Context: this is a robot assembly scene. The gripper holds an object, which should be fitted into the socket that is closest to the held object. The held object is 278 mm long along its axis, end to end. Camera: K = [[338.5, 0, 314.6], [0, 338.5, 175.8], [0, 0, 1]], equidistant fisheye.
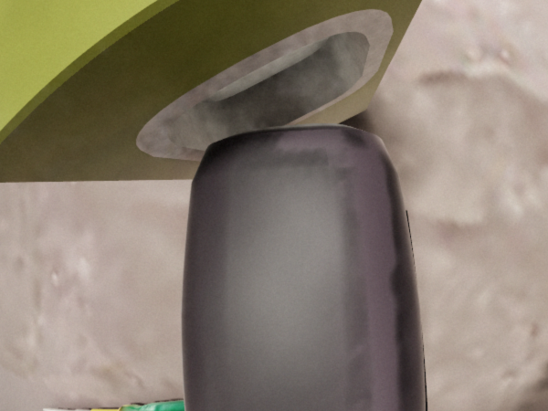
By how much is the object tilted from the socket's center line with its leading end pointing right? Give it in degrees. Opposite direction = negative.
23.9
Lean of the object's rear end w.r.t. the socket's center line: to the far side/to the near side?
Near side
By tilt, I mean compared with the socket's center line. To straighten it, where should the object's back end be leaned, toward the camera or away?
It should be leaned away from the camera.
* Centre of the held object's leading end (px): x=301, y=151
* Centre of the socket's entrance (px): x=278, y=104
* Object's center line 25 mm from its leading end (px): x=305, y=261
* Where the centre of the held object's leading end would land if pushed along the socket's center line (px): x=278, y=104
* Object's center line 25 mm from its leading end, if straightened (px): x=349, y=247
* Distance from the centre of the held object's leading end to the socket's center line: 0.1 mm
